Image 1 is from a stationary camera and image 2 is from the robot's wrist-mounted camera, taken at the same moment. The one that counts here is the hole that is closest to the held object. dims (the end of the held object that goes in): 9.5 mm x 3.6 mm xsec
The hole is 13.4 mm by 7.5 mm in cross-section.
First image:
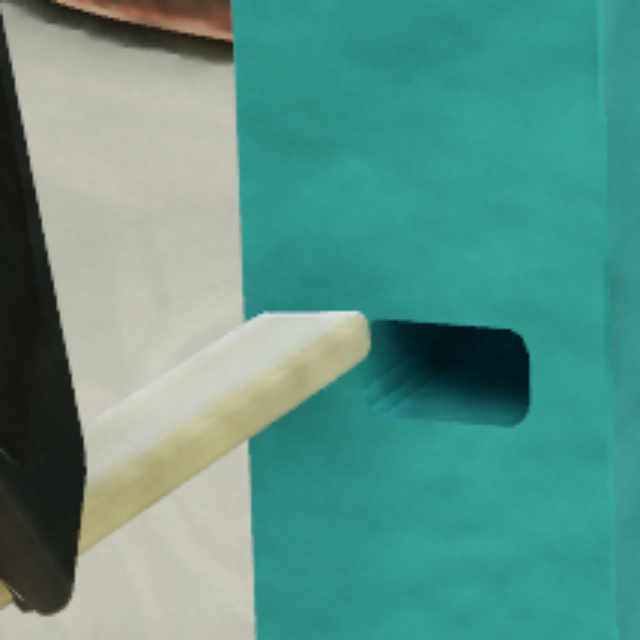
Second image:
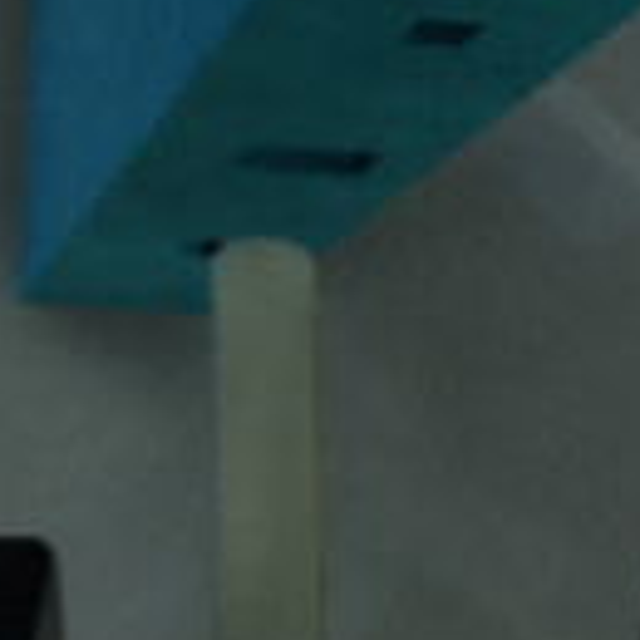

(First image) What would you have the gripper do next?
Twist the held object 5° clockwise, as seen from its tail end. Move the held object 5.8 mm right and 5.3 mm down in the image. Then slide it straight in.
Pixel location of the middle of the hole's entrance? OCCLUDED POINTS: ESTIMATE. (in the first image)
(444, 372)
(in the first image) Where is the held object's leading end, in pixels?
(320, 330)
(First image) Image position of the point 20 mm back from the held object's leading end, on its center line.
(210, 403)
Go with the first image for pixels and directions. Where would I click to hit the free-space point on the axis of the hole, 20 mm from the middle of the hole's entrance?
(340, 447)
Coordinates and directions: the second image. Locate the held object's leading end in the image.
(263, 241)
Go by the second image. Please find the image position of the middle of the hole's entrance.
(304, 160)
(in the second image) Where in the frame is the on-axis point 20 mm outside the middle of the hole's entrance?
(308, 372)
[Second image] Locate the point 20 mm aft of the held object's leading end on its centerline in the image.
(266, 468)
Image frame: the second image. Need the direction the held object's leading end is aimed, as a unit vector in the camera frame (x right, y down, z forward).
[0.01, -0.93, 0.37]
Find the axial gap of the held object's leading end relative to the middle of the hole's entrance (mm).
9.5 mm
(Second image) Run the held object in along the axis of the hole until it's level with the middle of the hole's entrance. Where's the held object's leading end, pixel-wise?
(262, 139)
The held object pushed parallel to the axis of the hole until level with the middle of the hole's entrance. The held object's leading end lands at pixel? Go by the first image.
(370, 296)
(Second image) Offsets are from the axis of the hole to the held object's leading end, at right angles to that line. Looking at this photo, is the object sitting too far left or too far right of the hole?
It's sitting too far left.
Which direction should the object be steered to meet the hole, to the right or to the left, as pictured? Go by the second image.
It should be steered to the right.
